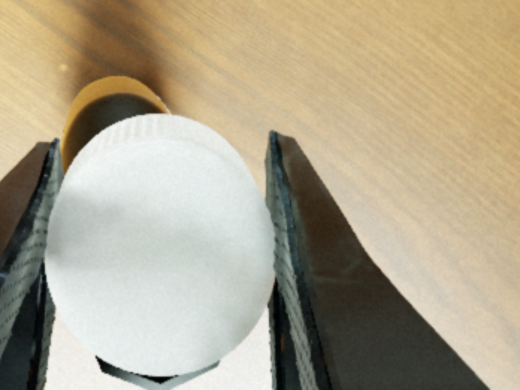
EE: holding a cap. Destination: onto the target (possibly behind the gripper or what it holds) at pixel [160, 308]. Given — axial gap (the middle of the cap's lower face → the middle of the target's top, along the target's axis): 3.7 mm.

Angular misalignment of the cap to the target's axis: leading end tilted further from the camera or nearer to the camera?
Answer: Further
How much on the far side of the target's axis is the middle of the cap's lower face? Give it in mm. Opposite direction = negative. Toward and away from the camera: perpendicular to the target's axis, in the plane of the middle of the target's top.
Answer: -14.5
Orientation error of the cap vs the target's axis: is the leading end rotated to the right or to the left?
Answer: Right
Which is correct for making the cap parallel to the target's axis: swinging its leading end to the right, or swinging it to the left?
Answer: Left
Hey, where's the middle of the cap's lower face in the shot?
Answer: (158, 217)
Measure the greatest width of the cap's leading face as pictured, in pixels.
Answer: 210 px
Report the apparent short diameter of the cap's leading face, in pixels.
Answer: 202 px
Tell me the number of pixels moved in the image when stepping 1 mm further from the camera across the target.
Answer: 6.7
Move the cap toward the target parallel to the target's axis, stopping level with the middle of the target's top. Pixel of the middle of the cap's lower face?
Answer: (156, 209)
